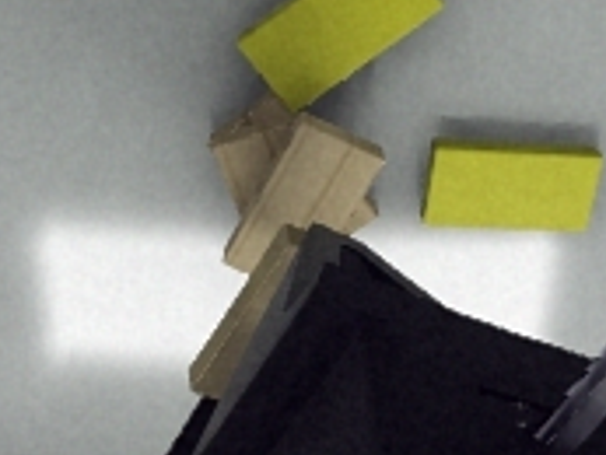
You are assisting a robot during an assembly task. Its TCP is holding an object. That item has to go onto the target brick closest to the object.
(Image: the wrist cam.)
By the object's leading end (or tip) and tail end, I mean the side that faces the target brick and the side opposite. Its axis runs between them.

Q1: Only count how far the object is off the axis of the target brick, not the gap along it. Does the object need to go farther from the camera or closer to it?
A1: Closer to the camera, by 5.3 mm.
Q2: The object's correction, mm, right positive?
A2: 4.0 mm
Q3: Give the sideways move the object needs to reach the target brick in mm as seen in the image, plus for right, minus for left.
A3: +4.0 mm
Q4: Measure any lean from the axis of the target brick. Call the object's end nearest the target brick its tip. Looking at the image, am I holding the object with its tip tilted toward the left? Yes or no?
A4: Yes
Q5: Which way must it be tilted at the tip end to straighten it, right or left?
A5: right
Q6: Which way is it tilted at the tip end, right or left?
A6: left
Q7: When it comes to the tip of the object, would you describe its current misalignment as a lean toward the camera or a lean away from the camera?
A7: Toward
